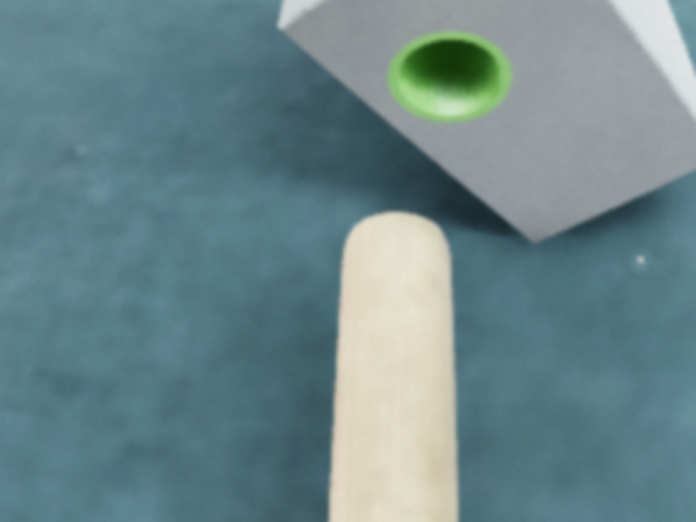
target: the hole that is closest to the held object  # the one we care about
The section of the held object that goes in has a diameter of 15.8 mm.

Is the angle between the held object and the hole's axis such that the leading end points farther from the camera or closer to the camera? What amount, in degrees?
farther, 1°

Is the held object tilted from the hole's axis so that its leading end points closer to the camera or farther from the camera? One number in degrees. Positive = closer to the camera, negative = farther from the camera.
-1
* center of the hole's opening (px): (450, 79)
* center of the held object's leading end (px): (397, 232)
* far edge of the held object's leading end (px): (398, 258)
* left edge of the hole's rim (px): (396, 80)
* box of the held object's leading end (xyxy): [350, 204, 444, 258]
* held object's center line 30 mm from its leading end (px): (392, 420)
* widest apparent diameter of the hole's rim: 105 px
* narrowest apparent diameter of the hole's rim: 76 px
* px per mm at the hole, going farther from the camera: 4.1
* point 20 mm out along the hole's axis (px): (453, 167)
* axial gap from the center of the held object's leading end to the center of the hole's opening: 31.5 mm
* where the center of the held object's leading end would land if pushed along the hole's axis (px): (400, 85)
